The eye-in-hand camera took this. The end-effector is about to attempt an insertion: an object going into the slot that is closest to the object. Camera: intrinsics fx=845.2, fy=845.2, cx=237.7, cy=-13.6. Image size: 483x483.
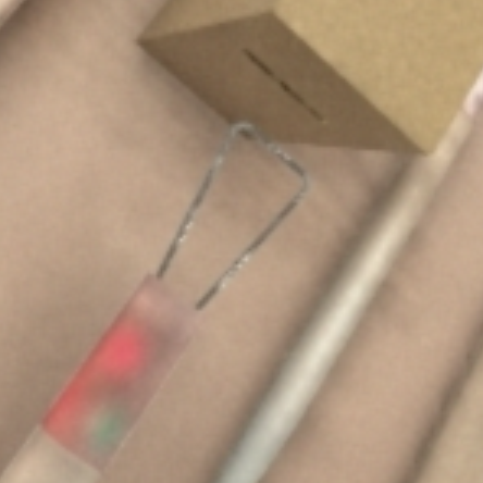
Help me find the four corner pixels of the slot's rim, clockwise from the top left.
(240, 50), (246, 49), (328, 123), (321, 122)

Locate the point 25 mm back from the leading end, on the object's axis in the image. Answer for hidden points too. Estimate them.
(207, 250)

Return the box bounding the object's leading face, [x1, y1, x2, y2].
[242, 117, 314, 178]

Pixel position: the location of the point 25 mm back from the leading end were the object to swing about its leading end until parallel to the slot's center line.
(208, 250)

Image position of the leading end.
(278, 148)

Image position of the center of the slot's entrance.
(285, 86)

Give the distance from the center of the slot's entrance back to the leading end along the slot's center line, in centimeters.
0.97

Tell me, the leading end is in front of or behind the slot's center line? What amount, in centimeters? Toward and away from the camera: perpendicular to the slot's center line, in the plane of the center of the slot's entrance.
Hard to tell from this view: somewhere between 0.40 cm behind and 1.40 cm behind. I'd look again from closer, or from another side.

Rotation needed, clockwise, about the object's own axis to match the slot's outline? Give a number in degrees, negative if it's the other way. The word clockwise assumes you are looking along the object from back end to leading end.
0

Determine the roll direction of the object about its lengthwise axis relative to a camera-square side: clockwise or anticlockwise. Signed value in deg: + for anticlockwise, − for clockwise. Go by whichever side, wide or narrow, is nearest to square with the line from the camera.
-23

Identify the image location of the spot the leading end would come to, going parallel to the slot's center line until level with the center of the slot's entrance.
(303, 111)

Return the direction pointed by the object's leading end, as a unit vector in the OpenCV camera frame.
[0.58, -0.74, 0.34]

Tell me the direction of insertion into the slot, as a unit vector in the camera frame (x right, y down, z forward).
[0.57, -0.74, 0.36]

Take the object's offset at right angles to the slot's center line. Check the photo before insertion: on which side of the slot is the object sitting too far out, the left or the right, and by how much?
The right, 6.0 mm

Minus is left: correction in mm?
-6.0 mm
